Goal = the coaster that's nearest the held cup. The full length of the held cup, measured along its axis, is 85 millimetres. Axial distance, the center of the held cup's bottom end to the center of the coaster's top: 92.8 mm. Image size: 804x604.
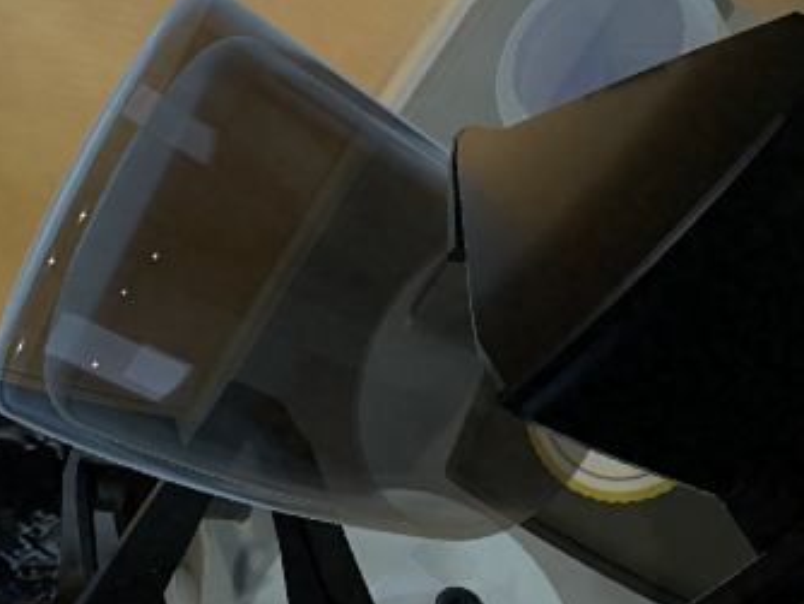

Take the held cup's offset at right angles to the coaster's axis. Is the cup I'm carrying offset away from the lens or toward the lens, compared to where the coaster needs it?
It's offset toward the lens.

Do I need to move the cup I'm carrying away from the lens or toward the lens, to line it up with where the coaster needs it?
I need to move it away from the lens.

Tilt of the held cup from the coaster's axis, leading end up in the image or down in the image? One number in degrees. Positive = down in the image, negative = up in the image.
+9

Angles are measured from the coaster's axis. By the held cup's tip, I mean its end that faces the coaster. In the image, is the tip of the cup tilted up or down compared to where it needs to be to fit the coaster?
down

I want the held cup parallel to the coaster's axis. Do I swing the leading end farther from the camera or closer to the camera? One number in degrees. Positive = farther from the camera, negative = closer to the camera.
+5

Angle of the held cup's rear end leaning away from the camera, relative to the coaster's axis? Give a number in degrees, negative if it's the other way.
+5
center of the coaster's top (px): (618, 391)
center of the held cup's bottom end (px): (462, 372)
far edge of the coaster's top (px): (524, 379)
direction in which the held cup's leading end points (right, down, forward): [0.66, 0.48, 0.57]
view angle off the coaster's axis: 23°
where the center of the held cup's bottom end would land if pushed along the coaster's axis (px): (628, 394)
